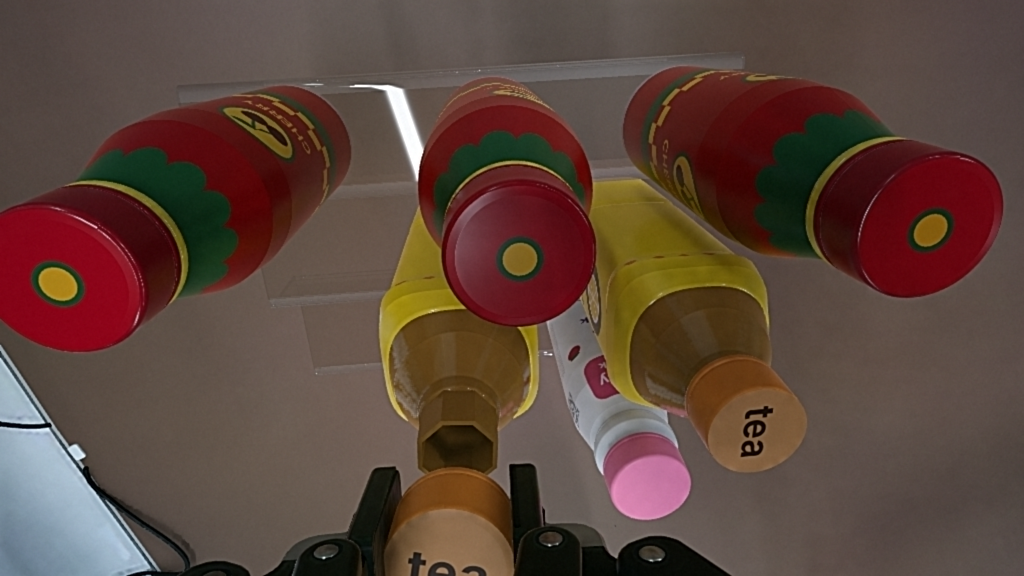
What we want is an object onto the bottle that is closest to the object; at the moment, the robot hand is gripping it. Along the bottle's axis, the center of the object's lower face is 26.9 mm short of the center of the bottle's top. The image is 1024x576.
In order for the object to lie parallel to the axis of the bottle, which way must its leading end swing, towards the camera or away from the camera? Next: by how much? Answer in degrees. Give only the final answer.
14° towards
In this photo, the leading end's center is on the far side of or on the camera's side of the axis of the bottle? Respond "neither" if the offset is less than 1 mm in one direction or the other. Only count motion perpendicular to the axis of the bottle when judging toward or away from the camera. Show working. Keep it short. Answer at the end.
Leading end at [455, 522], bottle at [457, 454]
Gap along the axis ≈ 26.9 mm
Pushed straight on, it lands at [458, 455]
Its miss has a component of 0.6 px away from the camera
Scale that way ≈ 2.72 px/mm
Offset = 0.6 / 2.72 = 0.2 mm
So: neither
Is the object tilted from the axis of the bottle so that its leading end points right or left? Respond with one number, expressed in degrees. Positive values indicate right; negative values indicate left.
3
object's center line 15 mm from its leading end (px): [450, 556]
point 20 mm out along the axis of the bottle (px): [455, 502]
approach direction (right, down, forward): [-0.06, -0.38, 0.92]
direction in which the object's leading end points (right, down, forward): [-0.01, -0.15, 0.99]
